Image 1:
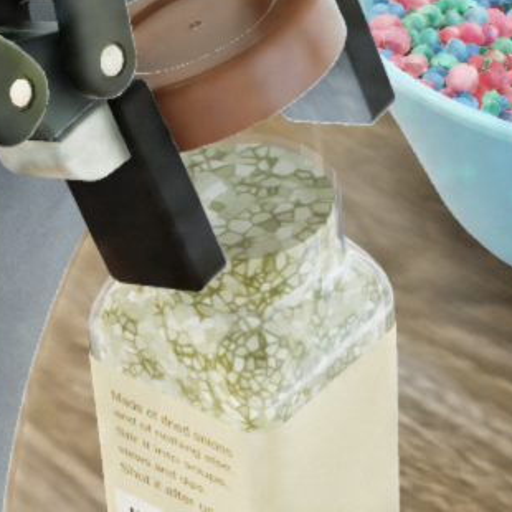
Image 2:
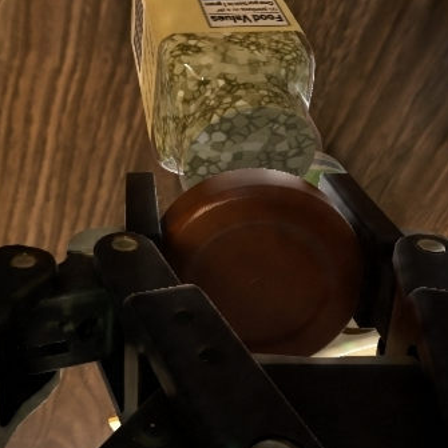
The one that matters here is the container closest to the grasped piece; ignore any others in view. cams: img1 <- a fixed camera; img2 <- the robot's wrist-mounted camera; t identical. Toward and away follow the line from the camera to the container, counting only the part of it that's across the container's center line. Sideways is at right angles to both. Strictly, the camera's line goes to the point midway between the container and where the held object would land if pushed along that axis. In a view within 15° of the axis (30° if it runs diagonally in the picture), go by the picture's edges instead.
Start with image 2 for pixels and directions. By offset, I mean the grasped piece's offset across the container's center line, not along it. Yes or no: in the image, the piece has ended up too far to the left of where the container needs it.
Yes
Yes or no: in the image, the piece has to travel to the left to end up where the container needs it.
No
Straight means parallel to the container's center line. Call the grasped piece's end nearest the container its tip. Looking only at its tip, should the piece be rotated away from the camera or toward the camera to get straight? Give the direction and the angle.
Toward the camera, 22°
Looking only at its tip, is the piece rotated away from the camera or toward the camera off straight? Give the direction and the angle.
Away from the camera, 22°
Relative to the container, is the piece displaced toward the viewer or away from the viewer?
Away from the viewer
